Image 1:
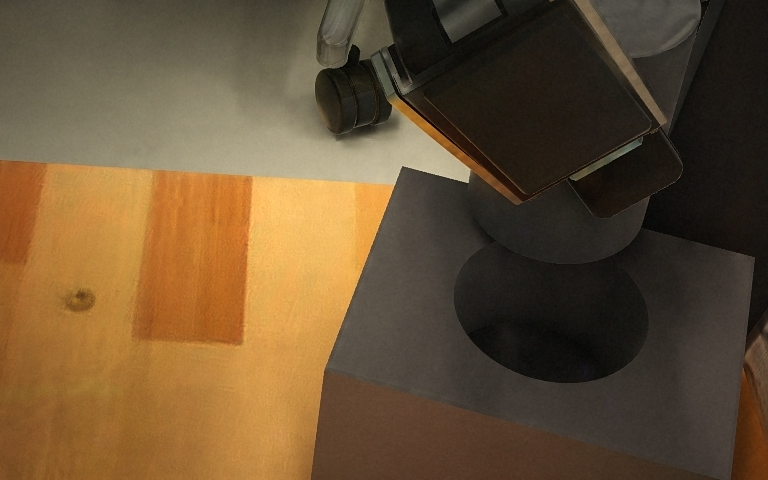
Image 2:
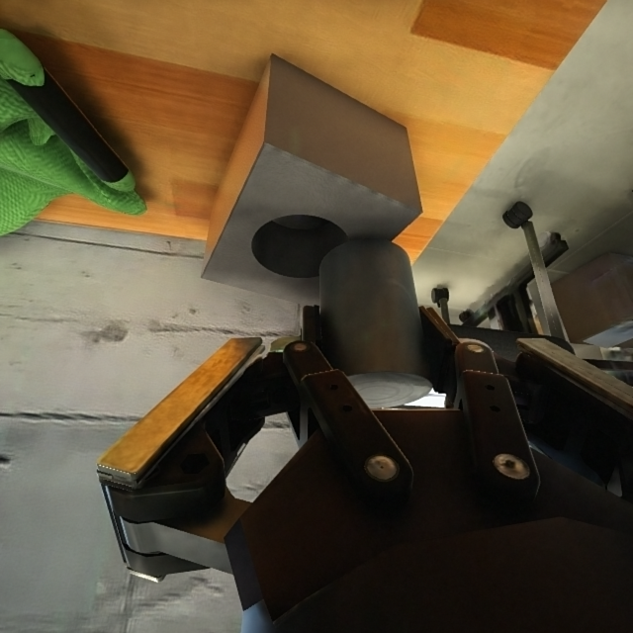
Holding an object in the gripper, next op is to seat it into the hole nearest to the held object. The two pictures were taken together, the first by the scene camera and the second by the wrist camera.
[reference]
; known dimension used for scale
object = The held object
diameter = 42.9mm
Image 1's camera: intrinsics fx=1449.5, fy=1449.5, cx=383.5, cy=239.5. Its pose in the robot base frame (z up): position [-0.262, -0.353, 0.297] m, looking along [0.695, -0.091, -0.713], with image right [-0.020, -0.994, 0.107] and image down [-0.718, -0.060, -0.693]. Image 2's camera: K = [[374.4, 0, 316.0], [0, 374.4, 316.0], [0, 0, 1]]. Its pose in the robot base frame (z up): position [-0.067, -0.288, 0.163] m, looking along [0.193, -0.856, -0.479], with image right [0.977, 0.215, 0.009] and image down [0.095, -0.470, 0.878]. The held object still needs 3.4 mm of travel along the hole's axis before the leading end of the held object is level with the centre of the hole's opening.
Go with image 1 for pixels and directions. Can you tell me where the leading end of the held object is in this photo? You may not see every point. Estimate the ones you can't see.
[555, 200]

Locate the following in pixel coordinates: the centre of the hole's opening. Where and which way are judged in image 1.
[551, 305]

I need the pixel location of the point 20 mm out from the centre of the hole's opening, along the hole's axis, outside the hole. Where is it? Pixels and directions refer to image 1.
[568, 244]

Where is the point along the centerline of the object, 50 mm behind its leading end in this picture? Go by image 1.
[591, 35]

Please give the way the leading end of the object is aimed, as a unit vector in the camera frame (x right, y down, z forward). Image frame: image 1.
[-0.07, 0.69, 0.72]

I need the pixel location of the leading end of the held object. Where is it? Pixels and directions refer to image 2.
[364, 268]

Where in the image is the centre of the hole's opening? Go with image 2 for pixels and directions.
[301, 249]

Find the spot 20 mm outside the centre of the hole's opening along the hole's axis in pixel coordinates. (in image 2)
[300, 286]

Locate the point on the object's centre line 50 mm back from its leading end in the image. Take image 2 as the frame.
[373, 366]

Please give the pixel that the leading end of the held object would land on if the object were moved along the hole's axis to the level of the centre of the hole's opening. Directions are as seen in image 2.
[363, 263]

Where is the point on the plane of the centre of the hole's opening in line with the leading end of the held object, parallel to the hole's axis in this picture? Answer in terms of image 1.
[552, 210]

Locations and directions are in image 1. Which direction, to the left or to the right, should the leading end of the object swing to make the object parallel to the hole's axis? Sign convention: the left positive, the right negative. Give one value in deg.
2.0

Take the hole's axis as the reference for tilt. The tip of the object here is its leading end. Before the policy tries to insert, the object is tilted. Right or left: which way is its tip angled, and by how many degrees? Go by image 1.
Right, 2.0 degrees

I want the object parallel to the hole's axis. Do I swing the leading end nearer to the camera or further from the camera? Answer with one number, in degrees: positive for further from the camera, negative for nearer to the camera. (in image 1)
-0.8

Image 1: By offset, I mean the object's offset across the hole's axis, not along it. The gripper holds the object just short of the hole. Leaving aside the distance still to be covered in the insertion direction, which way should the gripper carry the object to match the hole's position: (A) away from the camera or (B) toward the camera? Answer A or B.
B

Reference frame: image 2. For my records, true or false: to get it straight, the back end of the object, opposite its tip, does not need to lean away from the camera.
False

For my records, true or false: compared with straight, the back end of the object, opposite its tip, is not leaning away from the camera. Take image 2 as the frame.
True
